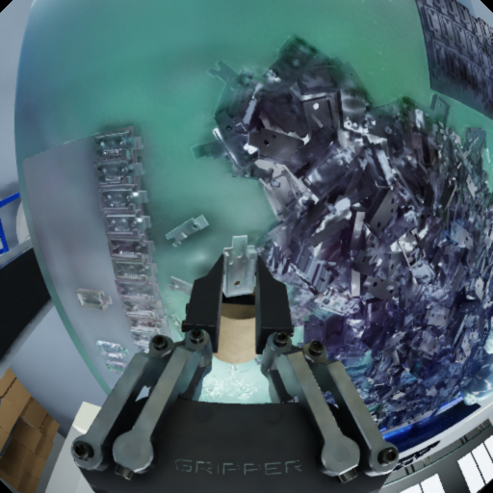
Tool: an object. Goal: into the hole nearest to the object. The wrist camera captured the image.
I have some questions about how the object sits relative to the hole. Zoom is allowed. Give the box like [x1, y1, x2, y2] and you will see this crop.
[170, 200, 290, 320]
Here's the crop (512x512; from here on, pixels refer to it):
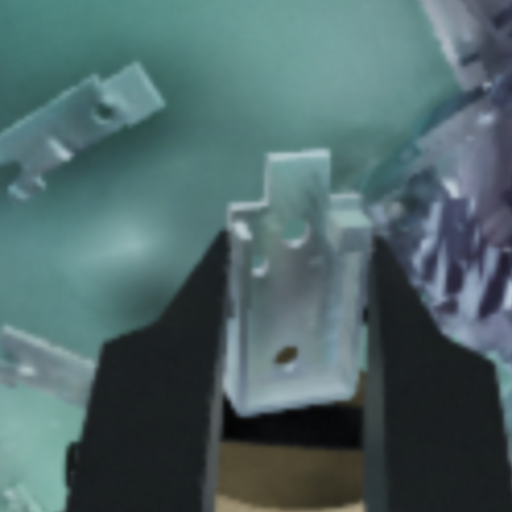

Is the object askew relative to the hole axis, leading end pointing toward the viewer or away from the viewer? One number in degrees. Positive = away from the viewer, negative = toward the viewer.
+2

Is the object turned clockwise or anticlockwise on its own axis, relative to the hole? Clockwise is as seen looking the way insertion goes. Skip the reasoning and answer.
Anticlockwise

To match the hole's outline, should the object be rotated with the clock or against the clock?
with

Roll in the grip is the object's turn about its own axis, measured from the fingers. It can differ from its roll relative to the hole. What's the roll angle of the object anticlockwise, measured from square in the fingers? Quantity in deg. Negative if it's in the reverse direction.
+20

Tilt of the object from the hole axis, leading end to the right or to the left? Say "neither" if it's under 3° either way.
neither

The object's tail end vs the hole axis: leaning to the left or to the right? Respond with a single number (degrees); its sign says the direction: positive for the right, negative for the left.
-1

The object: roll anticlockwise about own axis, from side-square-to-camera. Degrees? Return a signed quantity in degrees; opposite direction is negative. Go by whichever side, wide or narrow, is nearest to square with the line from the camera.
+21

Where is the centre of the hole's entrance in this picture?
(290, 423)

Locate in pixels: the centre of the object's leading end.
(289, 395)

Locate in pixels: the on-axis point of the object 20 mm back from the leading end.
(297, 279)

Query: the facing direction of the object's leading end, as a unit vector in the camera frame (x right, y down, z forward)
[-0.07, 0.90, 0.43]

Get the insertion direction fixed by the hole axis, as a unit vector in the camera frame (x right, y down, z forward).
[-0.09, 0.92, 0.39]

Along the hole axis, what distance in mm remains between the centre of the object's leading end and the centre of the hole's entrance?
6.0 mm

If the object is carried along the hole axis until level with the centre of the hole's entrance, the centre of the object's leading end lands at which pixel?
(287, 427)

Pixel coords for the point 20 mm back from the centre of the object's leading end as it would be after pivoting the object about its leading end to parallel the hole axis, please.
(300, 276)

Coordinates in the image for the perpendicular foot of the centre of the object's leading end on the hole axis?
(293, 391)

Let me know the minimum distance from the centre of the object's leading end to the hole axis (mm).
1.0
